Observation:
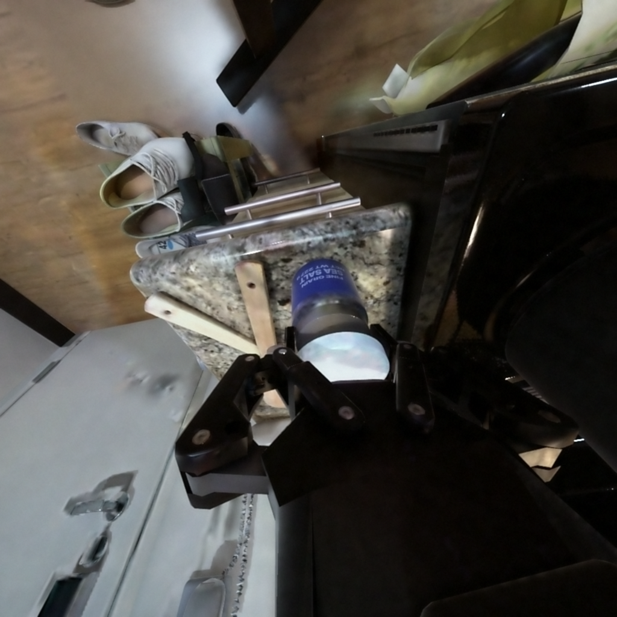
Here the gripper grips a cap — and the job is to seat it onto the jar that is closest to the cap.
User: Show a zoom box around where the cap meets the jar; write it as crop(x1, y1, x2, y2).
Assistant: crop(280, 290, 410, 420)
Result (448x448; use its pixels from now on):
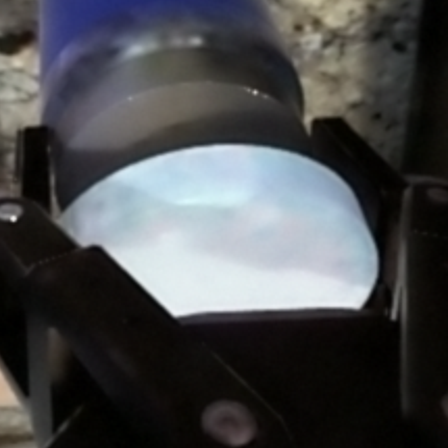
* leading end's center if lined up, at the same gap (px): (197, 242)
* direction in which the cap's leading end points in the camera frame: [-0.07, -0.64, 0.76]
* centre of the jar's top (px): (183, 182)

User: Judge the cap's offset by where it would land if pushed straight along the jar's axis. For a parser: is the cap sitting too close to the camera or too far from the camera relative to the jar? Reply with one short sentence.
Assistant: It is too far from the camera.

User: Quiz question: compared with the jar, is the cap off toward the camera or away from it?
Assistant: Away from it
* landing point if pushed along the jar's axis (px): (188, 192)
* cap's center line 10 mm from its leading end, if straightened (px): (211, 294)
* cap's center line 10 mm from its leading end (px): (210, 295)

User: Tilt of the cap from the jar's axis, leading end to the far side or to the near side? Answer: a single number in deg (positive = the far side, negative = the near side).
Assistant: -1
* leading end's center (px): (201, 252)
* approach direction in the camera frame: [-0.07, -0.63, 0.77]
